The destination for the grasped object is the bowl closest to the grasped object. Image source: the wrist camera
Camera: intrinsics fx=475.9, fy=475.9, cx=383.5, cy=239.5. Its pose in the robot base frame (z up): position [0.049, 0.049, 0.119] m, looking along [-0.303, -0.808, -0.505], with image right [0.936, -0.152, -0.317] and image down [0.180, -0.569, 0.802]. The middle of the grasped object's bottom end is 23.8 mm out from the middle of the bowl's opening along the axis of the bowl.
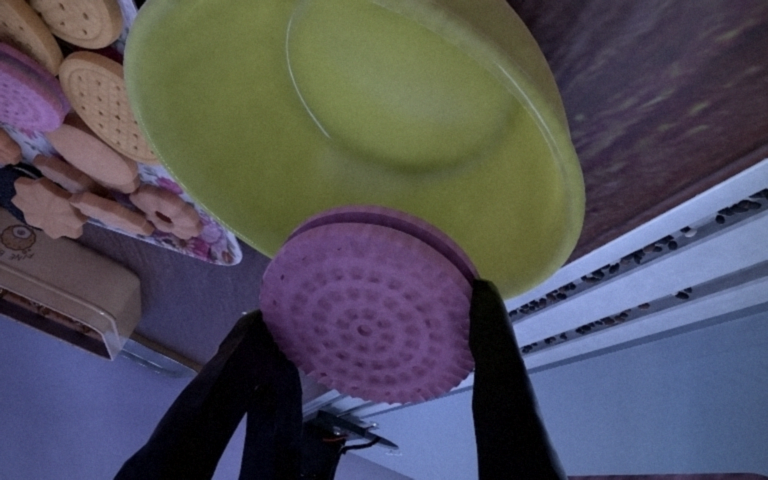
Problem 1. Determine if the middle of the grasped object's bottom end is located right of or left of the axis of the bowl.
Right

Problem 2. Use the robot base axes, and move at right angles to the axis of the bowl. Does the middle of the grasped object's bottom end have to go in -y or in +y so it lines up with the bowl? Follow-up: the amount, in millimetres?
+y, 1.4 mm

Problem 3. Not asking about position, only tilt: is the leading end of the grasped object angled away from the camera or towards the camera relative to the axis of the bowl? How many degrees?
Away, 23°

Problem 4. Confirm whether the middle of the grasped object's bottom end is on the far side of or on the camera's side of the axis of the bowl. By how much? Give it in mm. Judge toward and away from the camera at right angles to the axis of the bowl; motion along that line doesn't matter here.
Camera's side, 6.1 mm

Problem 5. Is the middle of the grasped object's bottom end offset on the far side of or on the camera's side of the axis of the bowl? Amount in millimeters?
Camera's side, 6.1 mm

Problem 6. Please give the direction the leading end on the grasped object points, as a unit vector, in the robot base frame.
[-0.12, -0.37, -0.92]

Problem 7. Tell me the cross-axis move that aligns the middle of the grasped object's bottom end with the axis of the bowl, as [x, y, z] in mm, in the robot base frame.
[-18.6, 1.4, 0.0]

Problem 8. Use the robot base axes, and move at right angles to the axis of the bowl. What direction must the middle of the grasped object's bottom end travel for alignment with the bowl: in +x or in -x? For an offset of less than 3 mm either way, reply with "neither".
-x

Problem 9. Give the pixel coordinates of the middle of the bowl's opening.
x=340, y=197

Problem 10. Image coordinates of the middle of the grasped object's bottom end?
x=378, y=294

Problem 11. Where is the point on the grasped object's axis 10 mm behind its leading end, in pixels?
x=366, y=325

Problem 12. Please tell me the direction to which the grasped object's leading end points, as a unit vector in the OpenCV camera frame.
[0.23, -0.55, 0.80]

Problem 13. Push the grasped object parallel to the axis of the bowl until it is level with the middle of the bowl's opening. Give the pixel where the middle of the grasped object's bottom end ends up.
x=409, y=212

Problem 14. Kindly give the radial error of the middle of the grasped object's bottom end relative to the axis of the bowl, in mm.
18.6 mm
